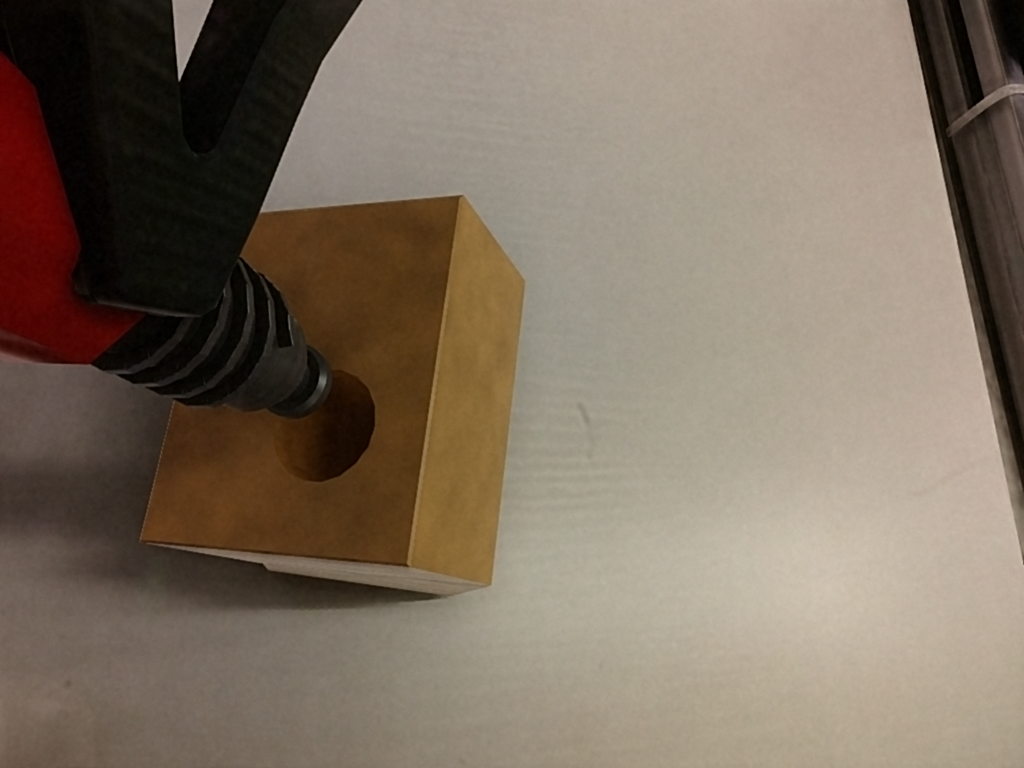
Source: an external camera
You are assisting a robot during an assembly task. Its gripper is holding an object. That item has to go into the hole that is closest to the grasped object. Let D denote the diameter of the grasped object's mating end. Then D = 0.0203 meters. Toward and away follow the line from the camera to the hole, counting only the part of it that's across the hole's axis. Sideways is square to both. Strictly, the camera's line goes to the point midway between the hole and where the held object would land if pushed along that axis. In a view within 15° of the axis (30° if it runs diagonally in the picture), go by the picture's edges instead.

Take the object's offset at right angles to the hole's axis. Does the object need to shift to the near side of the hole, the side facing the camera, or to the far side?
far
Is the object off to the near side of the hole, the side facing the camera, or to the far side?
near
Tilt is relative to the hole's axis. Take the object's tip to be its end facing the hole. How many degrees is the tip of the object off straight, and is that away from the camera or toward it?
5°, away from the camera
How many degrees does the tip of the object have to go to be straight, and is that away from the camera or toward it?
5°, toward the camera
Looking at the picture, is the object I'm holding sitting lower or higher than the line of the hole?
higher
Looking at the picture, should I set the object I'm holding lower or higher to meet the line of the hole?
lower
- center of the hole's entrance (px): (323, 424)
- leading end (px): (300, 384)
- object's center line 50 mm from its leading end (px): (57, 242)
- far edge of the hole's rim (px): (282, 402)
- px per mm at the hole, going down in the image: 5.6
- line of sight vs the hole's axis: 36°
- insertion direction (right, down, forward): [0.32, 0.31, 0.89]
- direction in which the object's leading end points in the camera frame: [0.24, 0.29, 0.93]
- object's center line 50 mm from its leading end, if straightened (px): (25, 233)
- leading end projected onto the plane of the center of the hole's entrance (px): (353, 413)
